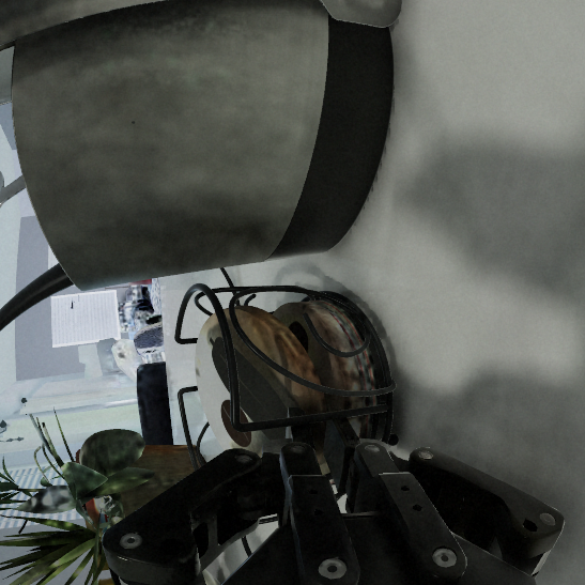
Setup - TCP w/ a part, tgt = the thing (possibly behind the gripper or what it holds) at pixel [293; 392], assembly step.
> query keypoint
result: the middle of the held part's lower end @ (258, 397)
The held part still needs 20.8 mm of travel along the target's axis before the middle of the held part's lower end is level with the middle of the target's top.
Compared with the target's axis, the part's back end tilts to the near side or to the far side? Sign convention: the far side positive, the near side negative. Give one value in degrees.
-12

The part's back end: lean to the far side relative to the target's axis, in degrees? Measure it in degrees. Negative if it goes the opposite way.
-12

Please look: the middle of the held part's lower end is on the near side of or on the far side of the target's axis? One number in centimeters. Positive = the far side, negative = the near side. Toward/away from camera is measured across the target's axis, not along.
0.08

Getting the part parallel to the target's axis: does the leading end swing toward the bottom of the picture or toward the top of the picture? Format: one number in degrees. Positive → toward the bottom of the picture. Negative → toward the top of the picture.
12

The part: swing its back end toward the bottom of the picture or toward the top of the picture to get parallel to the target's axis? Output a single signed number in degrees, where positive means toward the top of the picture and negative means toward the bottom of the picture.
12
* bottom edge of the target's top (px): (305, 480)
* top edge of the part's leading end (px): (229, 308)
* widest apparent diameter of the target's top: 180 px
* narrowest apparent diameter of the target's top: 86 px
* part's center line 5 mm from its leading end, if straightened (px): (249, 398)
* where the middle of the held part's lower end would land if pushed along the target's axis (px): (292, 392)
